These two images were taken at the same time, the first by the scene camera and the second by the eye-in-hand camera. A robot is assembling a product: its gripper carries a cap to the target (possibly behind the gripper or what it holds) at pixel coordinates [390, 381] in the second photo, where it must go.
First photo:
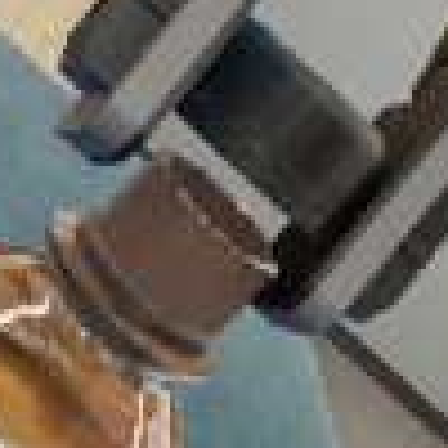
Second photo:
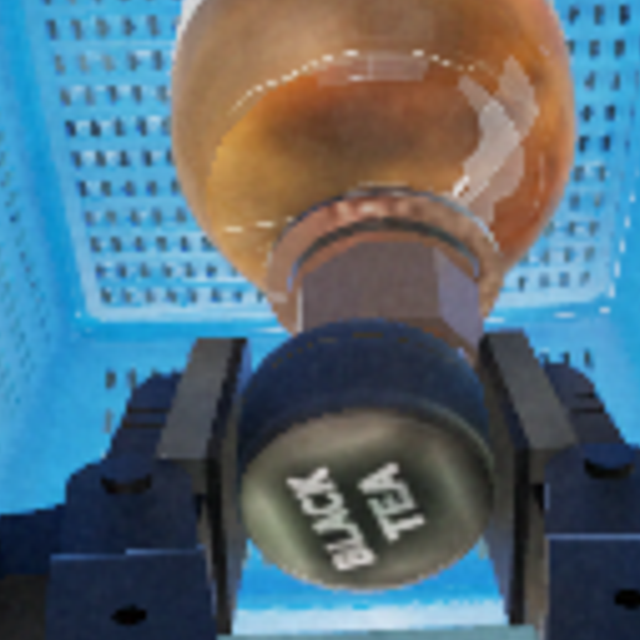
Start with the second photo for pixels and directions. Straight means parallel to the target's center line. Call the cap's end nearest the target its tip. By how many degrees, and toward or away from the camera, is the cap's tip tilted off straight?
12 degrees, away from the camera.
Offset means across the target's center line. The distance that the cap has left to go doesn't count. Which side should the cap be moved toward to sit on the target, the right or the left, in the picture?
right
